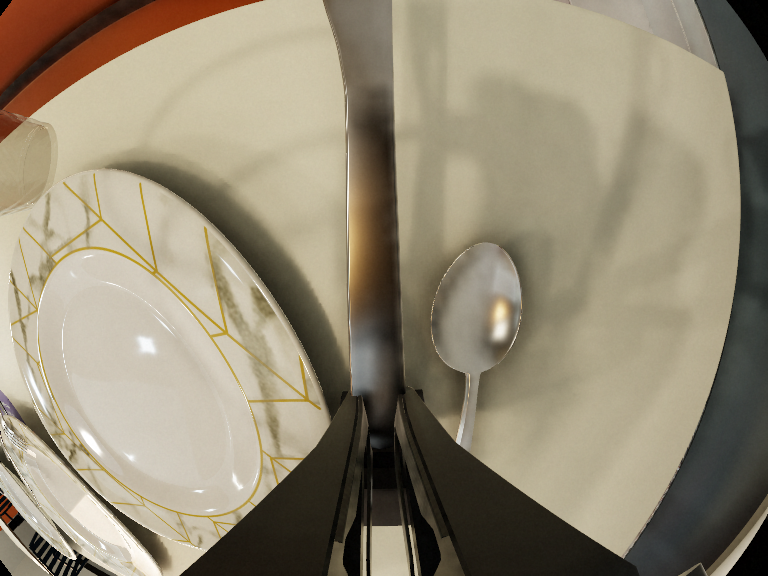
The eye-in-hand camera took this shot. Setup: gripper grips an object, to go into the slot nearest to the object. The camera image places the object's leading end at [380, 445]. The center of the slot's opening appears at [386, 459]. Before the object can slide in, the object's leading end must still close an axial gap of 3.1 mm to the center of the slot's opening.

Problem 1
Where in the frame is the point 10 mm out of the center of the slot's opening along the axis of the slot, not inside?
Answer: [385, 437]
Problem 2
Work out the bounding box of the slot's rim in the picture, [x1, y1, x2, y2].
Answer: [352, 450, 420, 468]
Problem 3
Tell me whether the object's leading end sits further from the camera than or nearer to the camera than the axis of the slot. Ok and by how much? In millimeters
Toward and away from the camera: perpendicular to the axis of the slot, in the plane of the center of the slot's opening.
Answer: further, 3.9 mm
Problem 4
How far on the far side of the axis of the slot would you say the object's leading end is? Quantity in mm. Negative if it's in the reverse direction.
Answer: +3.9
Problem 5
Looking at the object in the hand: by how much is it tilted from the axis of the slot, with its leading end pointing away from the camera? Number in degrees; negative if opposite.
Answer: +11
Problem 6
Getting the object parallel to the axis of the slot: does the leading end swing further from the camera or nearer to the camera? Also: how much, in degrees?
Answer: nearer, 11°
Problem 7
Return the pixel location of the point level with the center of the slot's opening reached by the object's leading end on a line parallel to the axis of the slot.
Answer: [381, 452]
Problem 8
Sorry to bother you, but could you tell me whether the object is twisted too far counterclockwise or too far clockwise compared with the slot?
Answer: Counterclockwise
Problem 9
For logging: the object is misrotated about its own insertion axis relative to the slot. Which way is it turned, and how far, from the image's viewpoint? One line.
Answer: counterclockwise 3 degrees
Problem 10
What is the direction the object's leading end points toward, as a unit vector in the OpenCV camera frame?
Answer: [0.03, 0.91, 0.42]
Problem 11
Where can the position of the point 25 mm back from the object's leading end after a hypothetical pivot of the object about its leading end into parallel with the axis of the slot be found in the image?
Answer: [377, 383]
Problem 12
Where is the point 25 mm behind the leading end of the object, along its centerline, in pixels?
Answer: [377, 393]
